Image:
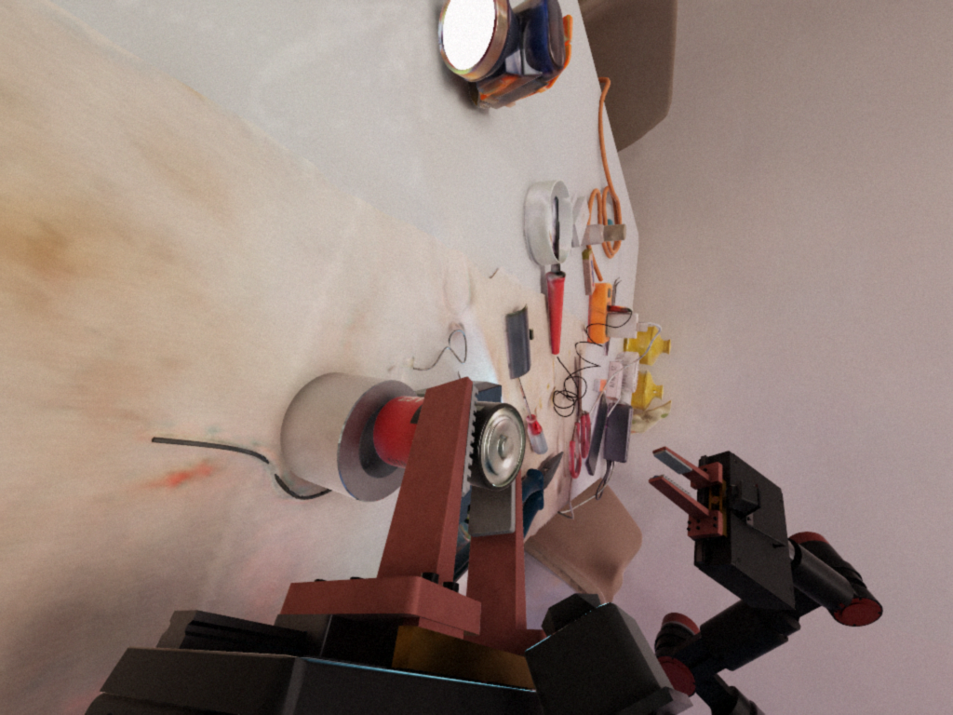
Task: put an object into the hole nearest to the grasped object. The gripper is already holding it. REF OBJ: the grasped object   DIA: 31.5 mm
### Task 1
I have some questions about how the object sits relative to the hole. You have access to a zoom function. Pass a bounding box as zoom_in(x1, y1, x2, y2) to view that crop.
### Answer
zoom_in(300, 280, 560, 540)
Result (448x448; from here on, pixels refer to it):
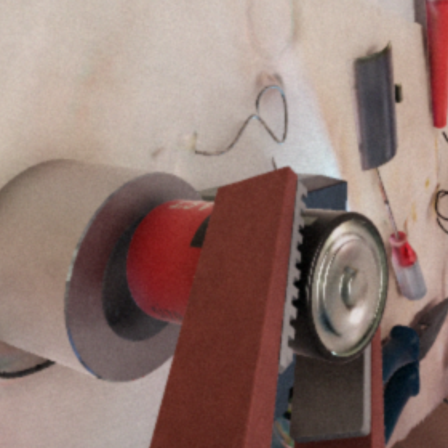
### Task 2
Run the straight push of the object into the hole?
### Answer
No. Swing the object's back end 2 degrees down in the image and 10 degrees away from the camera, pivoting on its leading end. Shift the object 5.6 mm down in the image and 1.6 mm towards the camera. Then guide it straight in.
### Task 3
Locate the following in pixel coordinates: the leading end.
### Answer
[174, 258]
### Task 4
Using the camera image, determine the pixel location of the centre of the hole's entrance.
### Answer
[151, 275]
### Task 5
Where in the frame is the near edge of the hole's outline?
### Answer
[105, 265]
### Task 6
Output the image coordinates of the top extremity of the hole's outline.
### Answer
[169, 213]
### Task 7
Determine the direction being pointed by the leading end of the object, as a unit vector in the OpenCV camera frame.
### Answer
[-0.79, 0.02, 0.62]
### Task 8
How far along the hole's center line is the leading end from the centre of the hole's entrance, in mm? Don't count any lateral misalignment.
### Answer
4.7 mm
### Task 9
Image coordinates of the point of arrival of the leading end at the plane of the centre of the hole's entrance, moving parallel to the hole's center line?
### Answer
[160, 255]
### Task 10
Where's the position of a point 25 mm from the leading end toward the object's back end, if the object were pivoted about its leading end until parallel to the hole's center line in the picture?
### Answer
[250, 276]
